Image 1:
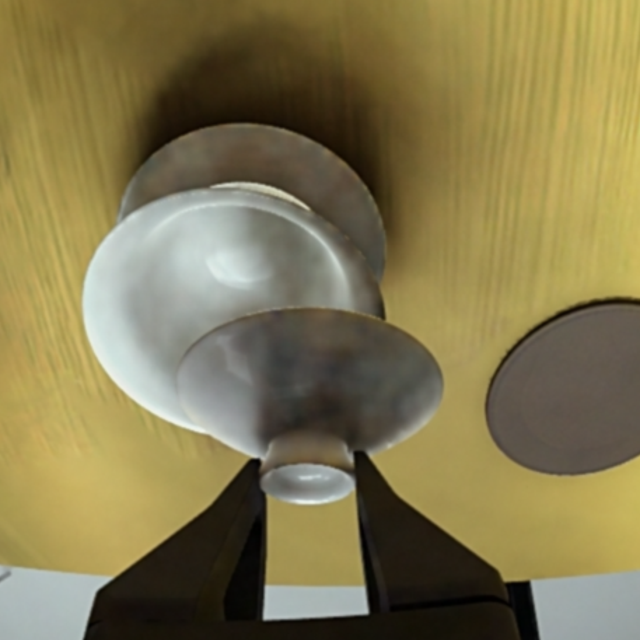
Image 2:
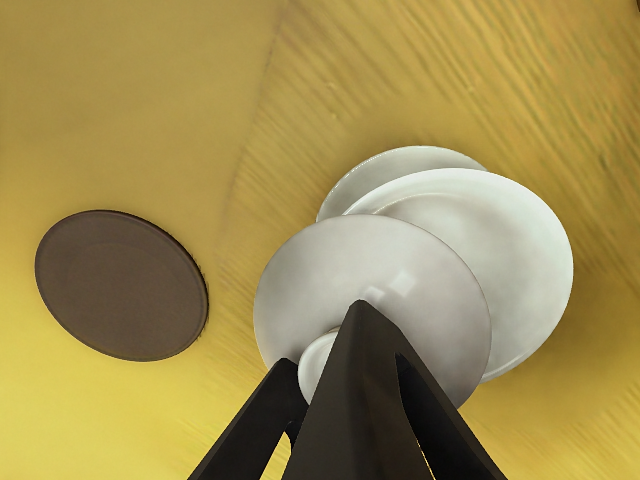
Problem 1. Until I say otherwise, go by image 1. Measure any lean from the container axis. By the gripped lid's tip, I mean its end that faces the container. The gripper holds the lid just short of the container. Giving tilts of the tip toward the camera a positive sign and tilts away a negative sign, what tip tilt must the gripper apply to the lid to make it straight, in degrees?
-14°
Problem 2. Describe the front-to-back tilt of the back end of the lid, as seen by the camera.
Leaning away from the camera
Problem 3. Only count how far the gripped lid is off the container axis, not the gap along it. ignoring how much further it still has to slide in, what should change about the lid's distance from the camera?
make it closer
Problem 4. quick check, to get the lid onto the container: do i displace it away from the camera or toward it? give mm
toward the camera, 9 mm
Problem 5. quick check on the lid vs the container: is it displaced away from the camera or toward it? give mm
away from the camera, 9 mm
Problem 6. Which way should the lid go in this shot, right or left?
It should go left.
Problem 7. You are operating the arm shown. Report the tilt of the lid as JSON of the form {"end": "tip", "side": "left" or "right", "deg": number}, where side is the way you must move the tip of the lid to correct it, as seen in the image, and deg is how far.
{"end": "tip", "side": "right", "deg": 4}
